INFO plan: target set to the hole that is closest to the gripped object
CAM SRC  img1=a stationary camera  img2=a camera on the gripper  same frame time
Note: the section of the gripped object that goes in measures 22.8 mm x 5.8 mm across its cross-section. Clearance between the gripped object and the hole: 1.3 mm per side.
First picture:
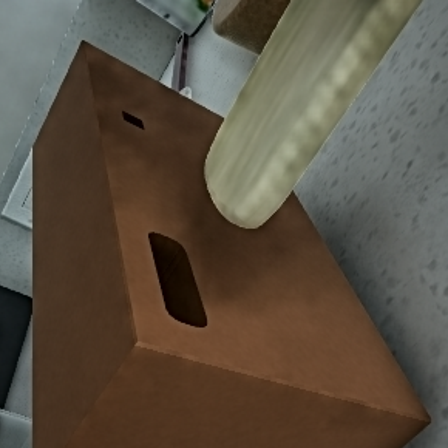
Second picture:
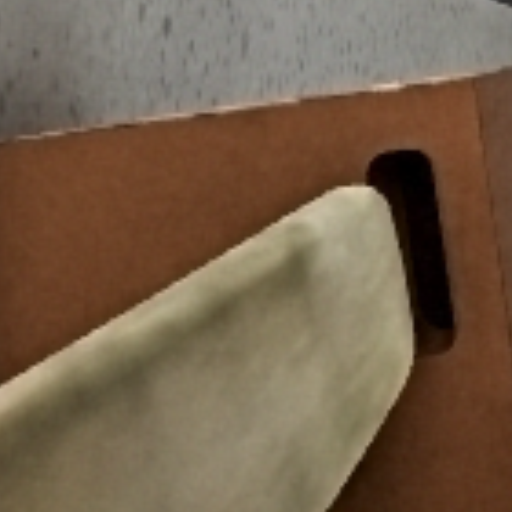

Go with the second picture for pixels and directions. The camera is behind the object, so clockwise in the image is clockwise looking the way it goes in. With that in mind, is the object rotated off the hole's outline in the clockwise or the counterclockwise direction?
It's rotated off in the counterclockwise direction.
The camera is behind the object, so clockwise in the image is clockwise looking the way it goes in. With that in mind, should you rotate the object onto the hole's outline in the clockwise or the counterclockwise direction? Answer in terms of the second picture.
Rotate it in the clockwise direction.
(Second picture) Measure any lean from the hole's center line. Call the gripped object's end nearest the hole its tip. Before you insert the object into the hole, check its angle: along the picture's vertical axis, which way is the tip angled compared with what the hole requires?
Up
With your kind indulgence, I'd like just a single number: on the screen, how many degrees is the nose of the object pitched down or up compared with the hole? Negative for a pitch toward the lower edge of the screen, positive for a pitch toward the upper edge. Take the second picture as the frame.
+3°
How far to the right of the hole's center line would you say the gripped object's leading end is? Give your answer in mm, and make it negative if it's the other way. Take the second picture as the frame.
0.6
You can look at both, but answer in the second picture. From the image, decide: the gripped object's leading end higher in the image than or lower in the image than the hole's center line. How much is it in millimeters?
Higher, 0.6 mm
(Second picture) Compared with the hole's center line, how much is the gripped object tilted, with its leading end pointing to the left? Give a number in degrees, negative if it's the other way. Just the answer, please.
1
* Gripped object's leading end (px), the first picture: [221, 207]
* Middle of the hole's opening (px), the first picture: [176, 276]
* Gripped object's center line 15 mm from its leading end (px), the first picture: [272, 129]
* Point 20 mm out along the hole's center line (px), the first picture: [237, 188]
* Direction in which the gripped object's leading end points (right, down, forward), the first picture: [-0.53, 0.73, 0.42]
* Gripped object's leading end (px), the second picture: [383, 271]
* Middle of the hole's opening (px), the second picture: [410, 253]
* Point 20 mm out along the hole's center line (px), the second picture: [369, 283]
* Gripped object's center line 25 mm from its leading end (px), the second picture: [323, 330]
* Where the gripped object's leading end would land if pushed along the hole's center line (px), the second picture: [415, 248]
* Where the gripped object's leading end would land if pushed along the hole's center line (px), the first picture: [174, 277]
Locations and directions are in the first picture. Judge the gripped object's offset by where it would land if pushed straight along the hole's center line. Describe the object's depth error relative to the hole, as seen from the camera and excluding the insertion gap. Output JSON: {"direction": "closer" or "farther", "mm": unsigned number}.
{"direction": "closer", "mm": 0.8}
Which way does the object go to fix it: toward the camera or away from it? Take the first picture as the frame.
Away from the camera, 0.8 mm.
